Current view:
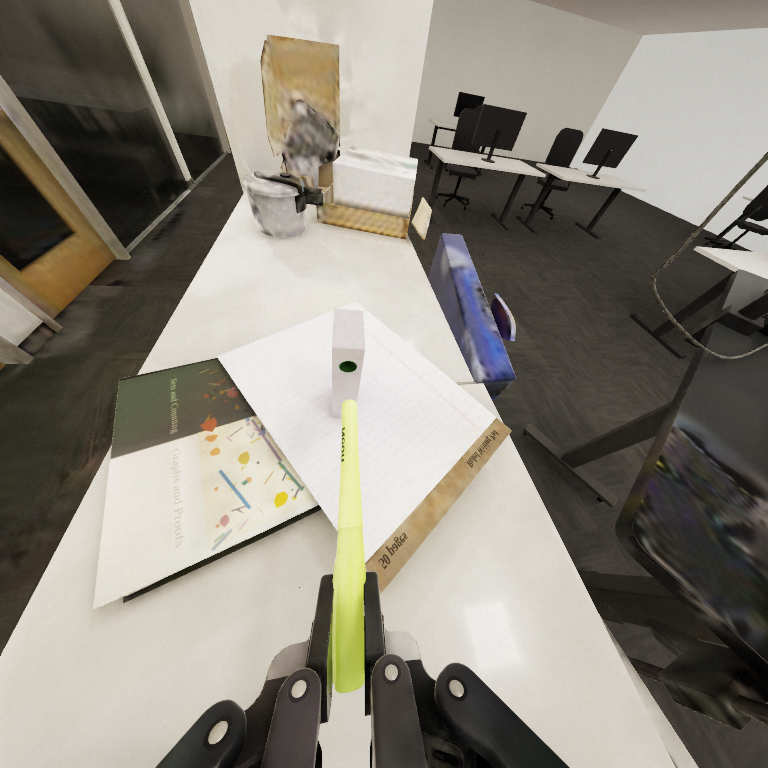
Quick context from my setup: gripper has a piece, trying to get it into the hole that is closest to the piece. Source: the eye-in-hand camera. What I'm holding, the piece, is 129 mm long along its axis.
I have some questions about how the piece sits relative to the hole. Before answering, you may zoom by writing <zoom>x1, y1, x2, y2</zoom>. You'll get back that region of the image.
<zoom>280, 330, 440, 490</zoom>
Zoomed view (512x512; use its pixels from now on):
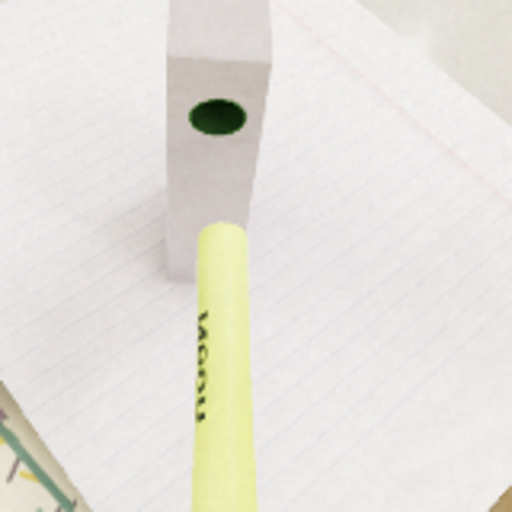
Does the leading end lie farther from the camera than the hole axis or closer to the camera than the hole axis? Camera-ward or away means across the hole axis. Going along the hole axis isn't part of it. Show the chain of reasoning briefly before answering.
Leading end at (222,231), hole at (218,117)
Gap along the axis ≈ 36.2 mm
Pushed straight in, it lands at (222,107)
Its miss has a component of 10.7 px closer to the camera
Scale that way ≈ 2.61 px/mm
Offset = 10.7 / 2.61 = 4.1 mm
Answer: Closer
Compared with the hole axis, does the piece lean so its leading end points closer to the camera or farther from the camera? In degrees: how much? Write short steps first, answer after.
Leading end at (222,231)
50 mm back along its center line: (222,466)
If it were straight, that would be at (223,466)
The difference has a component of 0.5 px closer to the camera
At about 1.53 px/mm, that's 0.5 / 1.53 = 0.3 mm
Its rear end leans asin(0.3 / 50) = 0° that way
Answer: 0°
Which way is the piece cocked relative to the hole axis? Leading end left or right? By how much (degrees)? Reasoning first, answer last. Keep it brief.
Leading end at (222,231)
50 mm back along its center line: (222,466)
If it were straight, that would be at (223,466)
The difference has a component of 1.5 px left
At about 5.59 px/mm, that's 1.5 / 5.59 = 0.3 mm
Its rear end leans asin(0.3 / 50) = 0° that way
Answer: 0°
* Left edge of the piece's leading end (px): (198,231)
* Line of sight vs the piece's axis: 58°
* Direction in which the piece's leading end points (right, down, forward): [-0.08, -0.80, 0.59]
